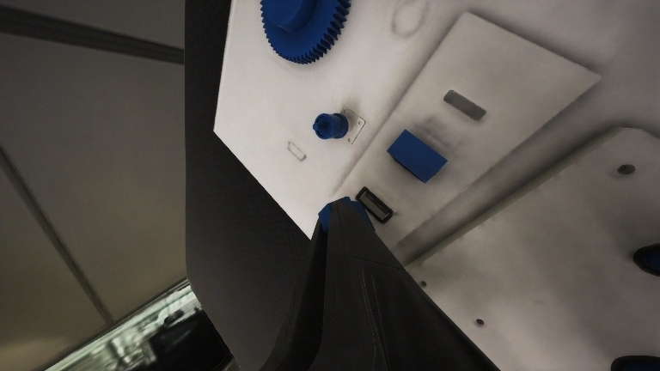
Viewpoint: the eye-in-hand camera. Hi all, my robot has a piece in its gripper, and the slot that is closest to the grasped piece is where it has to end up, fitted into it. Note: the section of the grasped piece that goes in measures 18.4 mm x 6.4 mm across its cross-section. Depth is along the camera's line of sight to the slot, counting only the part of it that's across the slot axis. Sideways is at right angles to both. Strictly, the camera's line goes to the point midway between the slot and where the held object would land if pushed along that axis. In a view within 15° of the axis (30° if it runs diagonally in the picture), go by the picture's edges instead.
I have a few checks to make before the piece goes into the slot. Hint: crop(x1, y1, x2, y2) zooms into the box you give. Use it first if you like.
crop(310, 160, 440, 290)
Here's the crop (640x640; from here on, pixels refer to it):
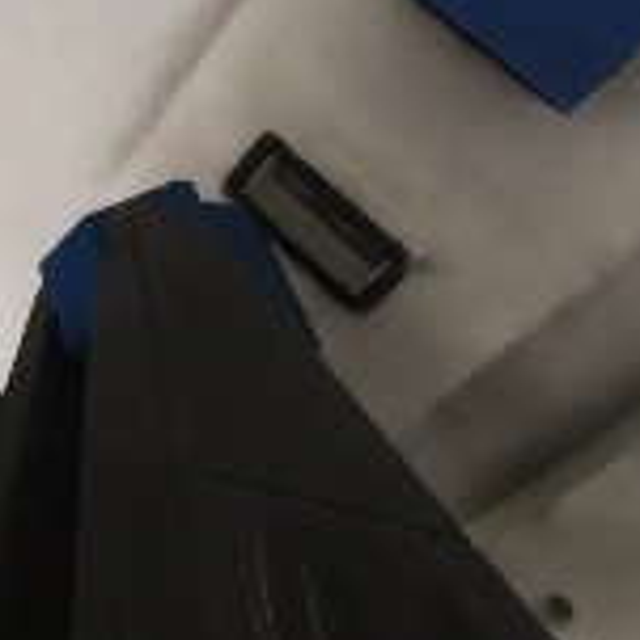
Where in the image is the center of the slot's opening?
(311,225)
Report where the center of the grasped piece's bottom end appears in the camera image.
(266,289)
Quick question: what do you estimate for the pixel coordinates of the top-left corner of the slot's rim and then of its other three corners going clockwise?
(270,151), (392,262), (353,299), (237,191)
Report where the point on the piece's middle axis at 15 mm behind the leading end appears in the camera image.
(167,286)
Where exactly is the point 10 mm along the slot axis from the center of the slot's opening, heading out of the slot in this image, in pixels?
(278,255)
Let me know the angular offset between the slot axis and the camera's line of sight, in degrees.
31
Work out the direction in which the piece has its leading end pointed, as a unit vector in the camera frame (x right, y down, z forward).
[0.78, 0.12, 0.61]
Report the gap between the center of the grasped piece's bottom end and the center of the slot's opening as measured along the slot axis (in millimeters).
15.6
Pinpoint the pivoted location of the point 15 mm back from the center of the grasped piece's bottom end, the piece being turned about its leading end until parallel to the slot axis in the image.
(202,349)
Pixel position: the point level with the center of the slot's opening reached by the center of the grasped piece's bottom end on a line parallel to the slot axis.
(319,239)
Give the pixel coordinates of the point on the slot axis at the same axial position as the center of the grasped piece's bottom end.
(258,273)
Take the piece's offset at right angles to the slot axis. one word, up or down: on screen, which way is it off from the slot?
down
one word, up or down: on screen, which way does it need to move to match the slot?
up
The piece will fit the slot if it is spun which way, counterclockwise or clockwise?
counterclockwise
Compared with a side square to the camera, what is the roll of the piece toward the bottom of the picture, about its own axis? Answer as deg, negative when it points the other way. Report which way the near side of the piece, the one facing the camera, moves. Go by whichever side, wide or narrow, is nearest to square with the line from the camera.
-32
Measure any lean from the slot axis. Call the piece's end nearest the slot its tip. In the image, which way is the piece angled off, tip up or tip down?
Tip down
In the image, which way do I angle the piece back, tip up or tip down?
Tip up
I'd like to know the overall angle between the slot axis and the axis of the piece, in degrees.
28
